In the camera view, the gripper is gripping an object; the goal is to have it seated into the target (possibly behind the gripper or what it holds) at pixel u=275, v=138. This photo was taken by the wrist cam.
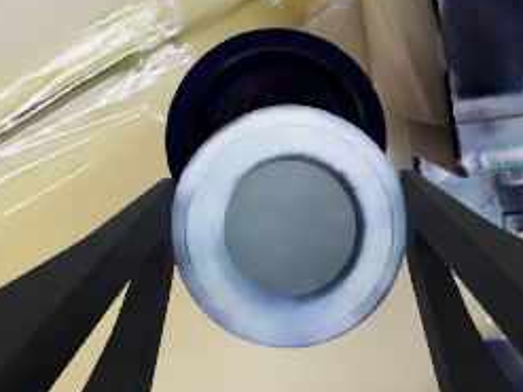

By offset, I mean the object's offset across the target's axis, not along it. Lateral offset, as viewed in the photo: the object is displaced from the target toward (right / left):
Right

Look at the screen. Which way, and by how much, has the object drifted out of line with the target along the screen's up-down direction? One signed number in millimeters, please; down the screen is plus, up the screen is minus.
+18.2 mm

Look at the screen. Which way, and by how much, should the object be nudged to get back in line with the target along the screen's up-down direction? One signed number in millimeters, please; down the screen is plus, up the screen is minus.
-18.2 mm

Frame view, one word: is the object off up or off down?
down
